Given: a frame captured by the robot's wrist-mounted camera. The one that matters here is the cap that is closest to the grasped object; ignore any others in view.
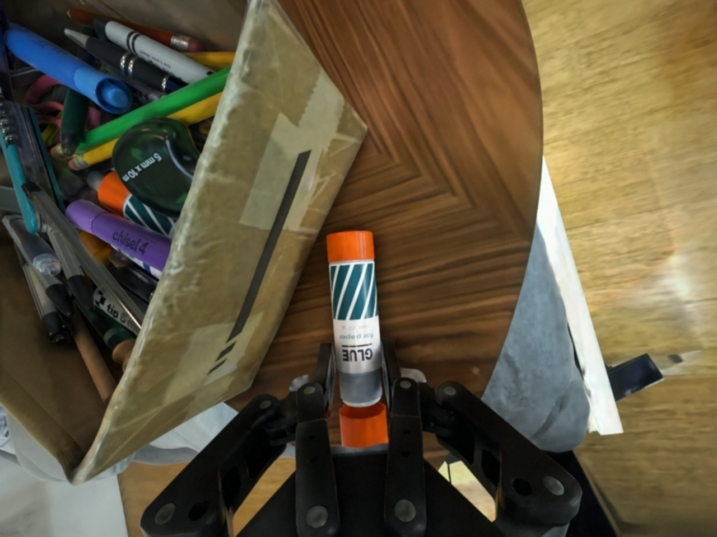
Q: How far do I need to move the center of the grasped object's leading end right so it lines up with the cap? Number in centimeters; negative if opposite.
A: -0.01
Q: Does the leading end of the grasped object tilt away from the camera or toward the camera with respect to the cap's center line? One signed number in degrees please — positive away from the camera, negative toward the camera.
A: -1
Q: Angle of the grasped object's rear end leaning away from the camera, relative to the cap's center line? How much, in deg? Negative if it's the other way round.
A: 1
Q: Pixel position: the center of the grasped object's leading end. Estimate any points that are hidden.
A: (361, 399)
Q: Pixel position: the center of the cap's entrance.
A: (362, 408)
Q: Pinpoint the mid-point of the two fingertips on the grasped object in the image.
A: (358, 354)
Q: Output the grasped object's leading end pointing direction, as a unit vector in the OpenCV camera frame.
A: [0.08, 1.00, -0.01]
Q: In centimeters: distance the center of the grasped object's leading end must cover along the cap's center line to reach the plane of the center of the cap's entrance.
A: 0.51 cm
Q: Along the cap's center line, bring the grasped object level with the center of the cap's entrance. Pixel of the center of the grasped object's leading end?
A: (362, 408)
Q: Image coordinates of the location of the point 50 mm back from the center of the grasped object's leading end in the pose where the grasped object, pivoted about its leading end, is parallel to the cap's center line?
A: (355, 314)
